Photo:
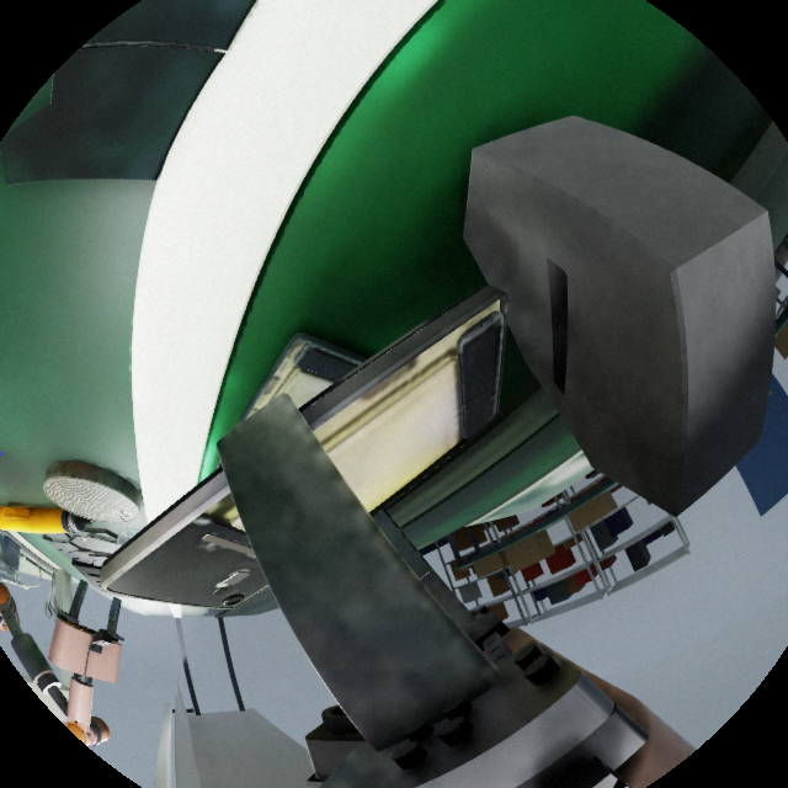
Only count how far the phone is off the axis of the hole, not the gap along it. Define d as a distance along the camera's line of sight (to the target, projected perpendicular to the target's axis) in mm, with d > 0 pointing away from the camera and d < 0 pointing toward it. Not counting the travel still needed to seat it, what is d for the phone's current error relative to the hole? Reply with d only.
5.3
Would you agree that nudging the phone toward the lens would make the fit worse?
No
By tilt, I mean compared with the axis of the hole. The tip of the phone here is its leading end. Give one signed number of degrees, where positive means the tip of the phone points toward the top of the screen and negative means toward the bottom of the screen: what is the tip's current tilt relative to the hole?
9
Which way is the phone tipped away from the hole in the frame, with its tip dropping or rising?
rising
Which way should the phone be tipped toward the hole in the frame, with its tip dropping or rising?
dropping
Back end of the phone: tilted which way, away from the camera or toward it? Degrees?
Toward the camera, 22°
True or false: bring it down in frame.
True
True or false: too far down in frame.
False
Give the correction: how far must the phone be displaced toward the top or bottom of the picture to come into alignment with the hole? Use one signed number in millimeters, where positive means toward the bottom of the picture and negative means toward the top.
+5.3 mm
